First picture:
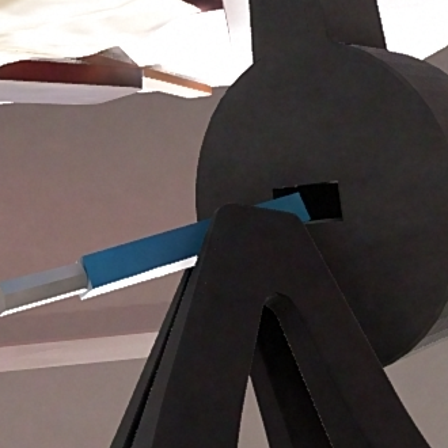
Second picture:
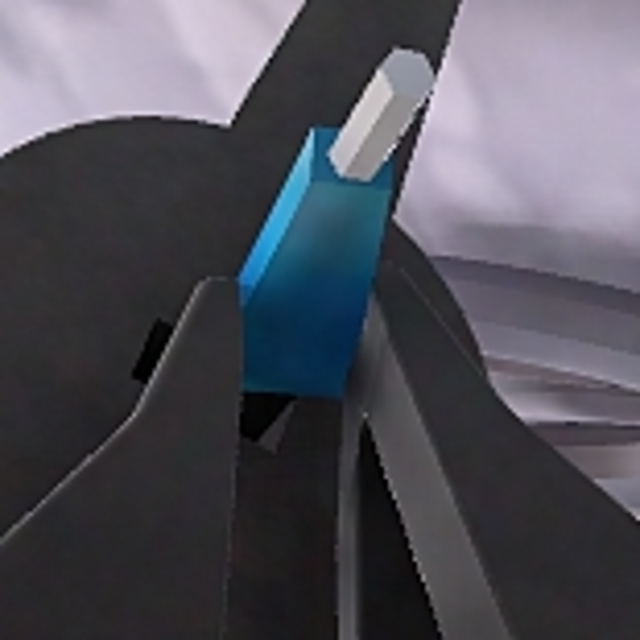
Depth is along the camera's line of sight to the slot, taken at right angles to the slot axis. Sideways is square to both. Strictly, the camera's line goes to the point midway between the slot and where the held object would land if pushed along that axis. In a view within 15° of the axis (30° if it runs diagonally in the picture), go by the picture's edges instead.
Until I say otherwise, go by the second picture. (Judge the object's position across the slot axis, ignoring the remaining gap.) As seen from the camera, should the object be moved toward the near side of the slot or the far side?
far
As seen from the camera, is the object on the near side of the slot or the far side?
near
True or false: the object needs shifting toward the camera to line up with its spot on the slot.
False
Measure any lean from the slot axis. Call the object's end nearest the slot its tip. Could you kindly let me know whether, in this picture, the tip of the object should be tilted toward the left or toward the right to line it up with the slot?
The tip should be tilted toward the left.
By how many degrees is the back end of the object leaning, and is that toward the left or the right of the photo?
8°, toward the left.
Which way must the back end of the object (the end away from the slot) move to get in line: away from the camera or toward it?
Away from the camera
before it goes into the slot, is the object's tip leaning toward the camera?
no
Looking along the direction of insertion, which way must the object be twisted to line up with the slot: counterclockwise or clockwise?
clockwise
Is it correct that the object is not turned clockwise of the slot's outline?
Yes
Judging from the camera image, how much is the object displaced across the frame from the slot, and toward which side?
3.8 mm toward the right
